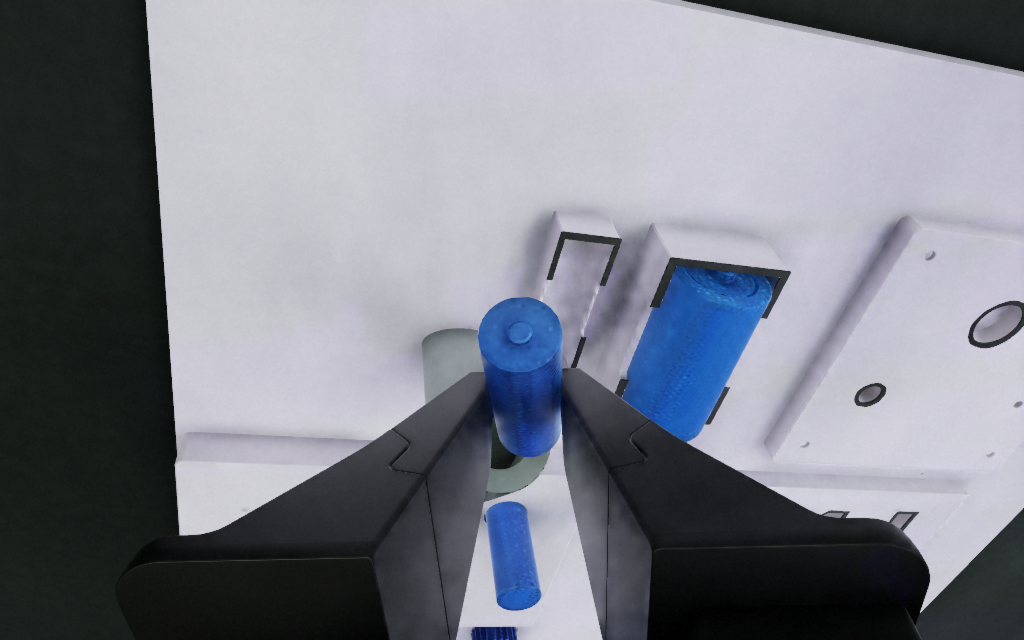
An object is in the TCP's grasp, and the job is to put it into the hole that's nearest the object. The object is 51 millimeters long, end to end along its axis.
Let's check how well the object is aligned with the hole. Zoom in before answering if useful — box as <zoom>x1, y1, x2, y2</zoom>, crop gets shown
<zoom>410, 330, 710, 630</zoom>
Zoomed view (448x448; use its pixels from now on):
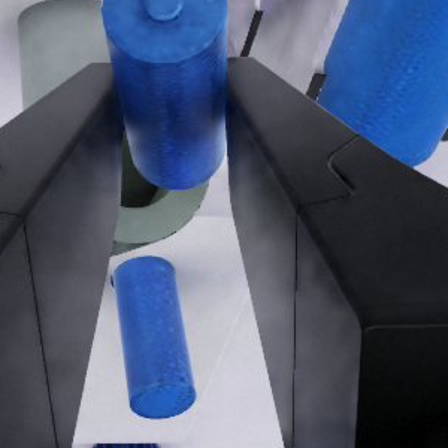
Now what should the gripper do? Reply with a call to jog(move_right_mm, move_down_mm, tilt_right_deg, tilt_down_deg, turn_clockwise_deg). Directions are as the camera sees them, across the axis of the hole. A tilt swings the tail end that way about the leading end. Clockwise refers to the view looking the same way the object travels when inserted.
jog(-2.4, -0.5, 18, 9, 0)
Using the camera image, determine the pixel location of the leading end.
(178, 145)
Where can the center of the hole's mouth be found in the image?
(133, 161)
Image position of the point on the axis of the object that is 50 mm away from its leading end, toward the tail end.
(161, 4)
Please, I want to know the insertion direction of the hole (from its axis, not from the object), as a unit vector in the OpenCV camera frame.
[-0.25, 0.30, 0.92]
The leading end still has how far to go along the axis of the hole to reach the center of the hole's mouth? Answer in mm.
19.1 mm
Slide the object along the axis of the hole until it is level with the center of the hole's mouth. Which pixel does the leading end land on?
(147, 164)
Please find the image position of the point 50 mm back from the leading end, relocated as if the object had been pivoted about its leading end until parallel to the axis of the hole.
(298, 71)
